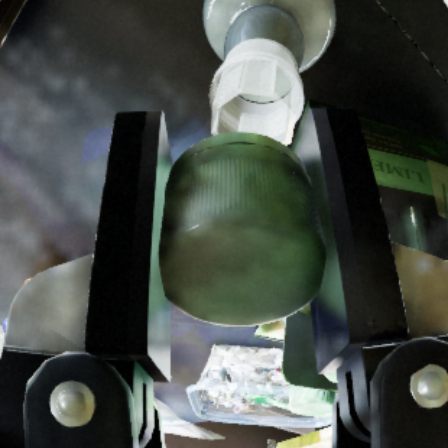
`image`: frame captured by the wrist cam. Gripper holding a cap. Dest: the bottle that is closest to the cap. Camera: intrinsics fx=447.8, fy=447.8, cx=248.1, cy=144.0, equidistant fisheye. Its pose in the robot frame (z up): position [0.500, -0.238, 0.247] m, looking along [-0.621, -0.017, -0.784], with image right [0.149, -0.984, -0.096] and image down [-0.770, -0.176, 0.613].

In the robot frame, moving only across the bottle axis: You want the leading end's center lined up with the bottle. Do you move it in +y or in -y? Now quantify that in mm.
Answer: 1 mm -y

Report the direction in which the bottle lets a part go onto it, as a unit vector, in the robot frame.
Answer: [0.00, 0.00, -1.00]

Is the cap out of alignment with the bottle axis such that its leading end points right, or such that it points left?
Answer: Left

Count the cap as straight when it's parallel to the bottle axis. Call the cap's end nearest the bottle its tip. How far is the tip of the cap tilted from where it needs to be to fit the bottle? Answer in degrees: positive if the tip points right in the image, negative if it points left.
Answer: -8°

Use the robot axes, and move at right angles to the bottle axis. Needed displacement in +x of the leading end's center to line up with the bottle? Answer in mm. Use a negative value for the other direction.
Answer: -6

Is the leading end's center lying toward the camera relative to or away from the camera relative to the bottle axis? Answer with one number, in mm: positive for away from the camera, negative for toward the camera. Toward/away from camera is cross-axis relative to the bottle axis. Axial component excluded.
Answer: -6

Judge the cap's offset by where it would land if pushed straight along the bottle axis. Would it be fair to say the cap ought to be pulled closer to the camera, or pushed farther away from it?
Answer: pushed

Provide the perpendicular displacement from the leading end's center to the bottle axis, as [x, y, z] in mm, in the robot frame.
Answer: [-6.4, -0.9, 0.0]

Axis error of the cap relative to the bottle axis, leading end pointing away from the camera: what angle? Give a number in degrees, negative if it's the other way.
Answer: 6

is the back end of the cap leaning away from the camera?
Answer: no
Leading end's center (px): [238, 192]
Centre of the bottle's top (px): [252, 124]
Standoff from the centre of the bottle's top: 29 mm
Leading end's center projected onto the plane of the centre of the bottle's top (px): [253, 101]
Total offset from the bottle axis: 6 mm
